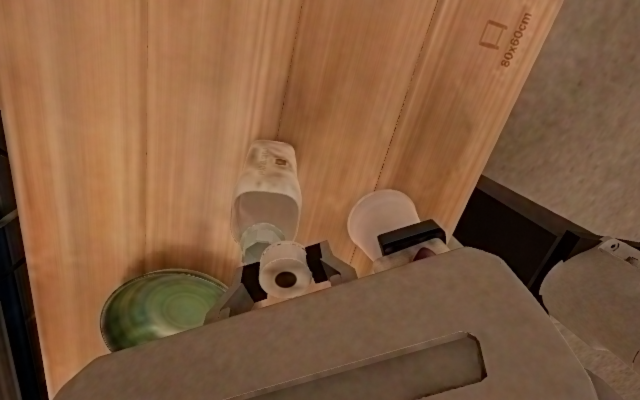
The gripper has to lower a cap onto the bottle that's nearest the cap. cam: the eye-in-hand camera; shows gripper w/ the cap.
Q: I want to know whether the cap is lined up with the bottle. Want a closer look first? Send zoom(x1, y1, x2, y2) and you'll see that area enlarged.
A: zoom(220, 180, 360, 320)
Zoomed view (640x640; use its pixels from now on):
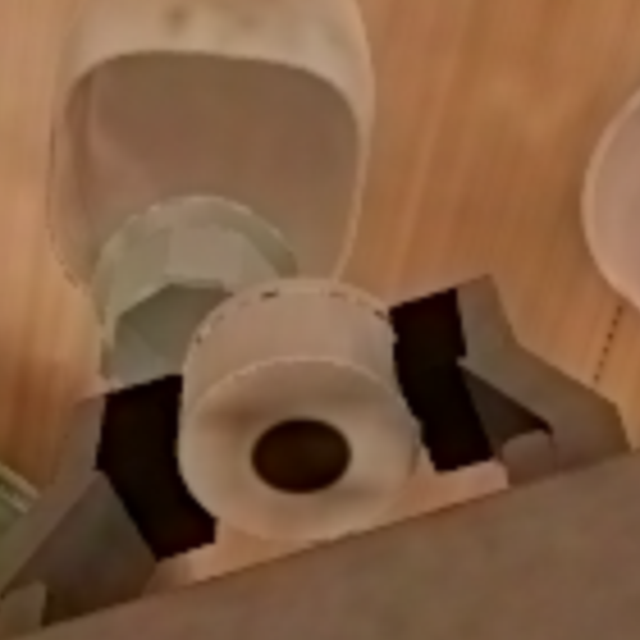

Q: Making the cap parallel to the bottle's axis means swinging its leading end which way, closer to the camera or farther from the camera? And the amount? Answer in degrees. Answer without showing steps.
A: 4° farther

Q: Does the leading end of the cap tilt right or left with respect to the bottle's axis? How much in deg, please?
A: 0°

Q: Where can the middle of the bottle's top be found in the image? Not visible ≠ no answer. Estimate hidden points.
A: [190, 351]

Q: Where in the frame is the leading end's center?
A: [300, 367]

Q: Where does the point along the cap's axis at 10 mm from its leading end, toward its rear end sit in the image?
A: [301, 416]

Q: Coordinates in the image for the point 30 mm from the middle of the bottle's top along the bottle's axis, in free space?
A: [175, 497]

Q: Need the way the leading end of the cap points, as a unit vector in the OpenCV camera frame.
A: [-0.11, -0.48, 0.87]

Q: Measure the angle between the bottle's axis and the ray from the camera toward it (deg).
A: 35

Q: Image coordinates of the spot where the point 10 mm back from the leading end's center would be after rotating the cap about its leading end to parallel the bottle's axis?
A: [301, 412]

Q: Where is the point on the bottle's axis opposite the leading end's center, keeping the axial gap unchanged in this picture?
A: [188, 370]

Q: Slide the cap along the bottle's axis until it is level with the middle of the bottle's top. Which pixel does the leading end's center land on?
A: [300, 348]
